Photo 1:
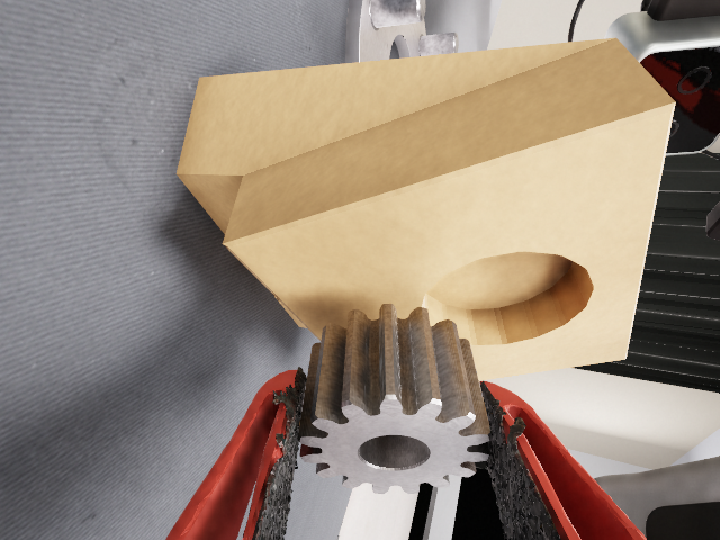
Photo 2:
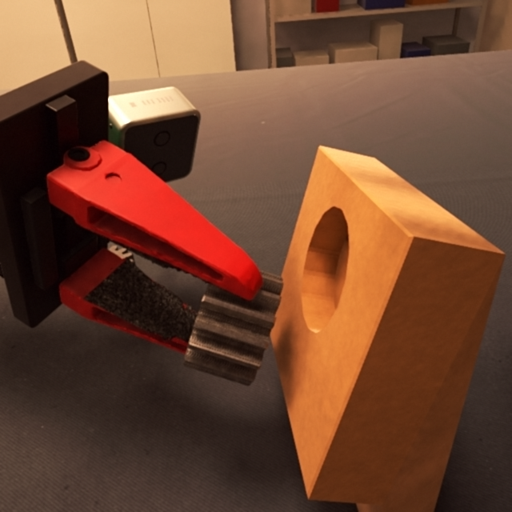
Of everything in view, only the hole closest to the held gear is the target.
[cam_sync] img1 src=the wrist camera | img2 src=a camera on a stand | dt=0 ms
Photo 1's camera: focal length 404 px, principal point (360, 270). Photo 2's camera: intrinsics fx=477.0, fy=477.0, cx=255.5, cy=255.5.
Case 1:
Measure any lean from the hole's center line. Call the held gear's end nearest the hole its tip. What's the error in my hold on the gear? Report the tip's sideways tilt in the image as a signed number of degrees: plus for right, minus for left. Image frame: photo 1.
-2°
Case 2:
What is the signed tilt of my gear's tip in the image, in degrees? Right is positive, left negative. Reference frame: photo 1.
-2°
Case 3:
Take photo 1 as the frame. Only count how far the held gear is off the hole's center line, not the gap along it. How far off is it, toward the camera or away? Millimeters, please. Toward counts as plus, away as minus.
-1 mm
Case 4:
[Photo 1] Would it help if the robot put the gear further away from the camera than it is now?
No
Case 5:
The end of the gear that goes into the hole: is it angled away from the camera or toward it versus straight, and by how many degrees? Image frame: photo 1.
Away from the camera, 12°
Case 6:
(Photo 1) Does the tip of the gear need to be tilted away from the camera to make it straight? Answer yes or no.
no
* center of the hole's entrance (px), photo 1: (503, 306)
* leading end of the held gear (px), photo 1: (390, 359)
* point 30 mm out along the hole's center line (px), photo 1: (531, 419)
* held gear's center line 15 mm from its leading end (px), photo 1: (392, 410)
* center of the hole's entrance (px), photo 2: (322, 268)
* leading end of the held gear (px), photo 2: (266, 330)
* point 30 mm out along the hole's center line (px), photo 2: (238, 254)
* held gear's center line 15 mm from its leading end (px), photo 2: (228, 318)
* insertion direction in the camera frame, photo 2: [0.97, 0.17, 0.19]
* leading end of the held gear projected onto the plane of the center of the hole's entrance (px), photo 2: (296, 335)
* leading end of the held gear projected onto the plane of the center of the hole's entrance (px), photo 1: (389, 320)
